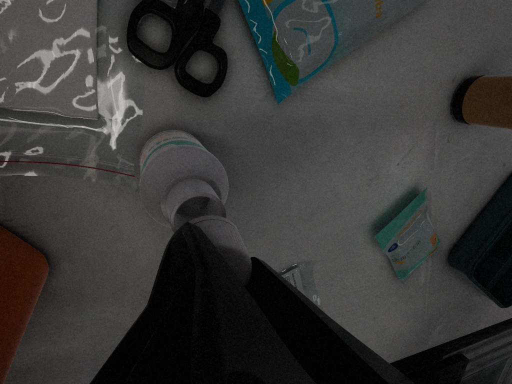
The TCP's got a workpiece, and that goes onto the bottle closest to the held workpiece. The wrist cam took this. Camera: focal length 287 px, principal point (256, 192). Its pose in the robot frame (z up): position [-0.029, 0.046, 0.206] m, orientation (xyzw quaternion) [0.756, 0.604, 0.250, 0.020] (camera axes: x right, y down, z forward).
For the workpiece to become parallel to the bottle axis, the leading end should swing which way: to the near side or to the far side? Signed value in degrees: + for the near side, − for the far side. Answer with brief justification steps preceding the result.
If it were straight, the workpiece would be seen about 32° from end-on
It's seen about 37° from end-on
Its back end leans 37 - 32 = 5° to the far side, so its leading end points to the near side
Final answer: -5
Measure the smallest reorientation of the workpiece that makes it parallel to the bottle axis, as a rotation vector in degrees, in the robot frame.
[-3, -5, 0]
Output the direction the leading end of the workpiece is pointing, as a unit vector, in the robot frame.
[-0.09, 0.06, -0.99]
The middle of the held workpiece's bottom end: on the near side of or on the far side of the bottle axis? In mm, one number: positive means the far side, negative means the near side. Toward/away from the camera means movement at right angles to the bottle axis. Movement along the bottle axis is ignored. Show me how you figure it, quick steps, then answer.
Leading end at (207, 244), bottle at (199, 218)
Gap along the axis ≈ 2.7 mm
Pushed straight on, it lands at (205, 241)
Its miss has a component of 23.3 px to the far side
Scale that way ≈ 2.1 px/mm
Offset = 23.3 / 2.1 = 11.1 mm
Final answer: 11.1
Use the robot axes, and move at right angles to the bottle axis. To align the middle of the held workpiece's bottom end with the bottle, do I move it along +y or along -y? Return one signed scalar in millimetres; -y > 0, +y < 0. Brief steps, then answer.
Move right ≈ 1.1 mm, along [-0.13, 0.99, 0.00]
Move to the far side ≈ -11.1 mm, along [0.99, 0.13, 0.00]
y: 1.1 × 0.99 + -11.1 × 0.13 = -0.4 mm
Final answer: 0.4
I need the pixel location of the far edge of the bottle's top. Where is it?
(208, 241)
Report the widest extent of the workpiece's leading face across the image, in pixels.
69 px
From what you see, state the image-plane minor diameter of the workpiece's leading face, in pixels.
54 px
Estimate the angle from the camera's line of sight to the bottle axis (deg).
27°
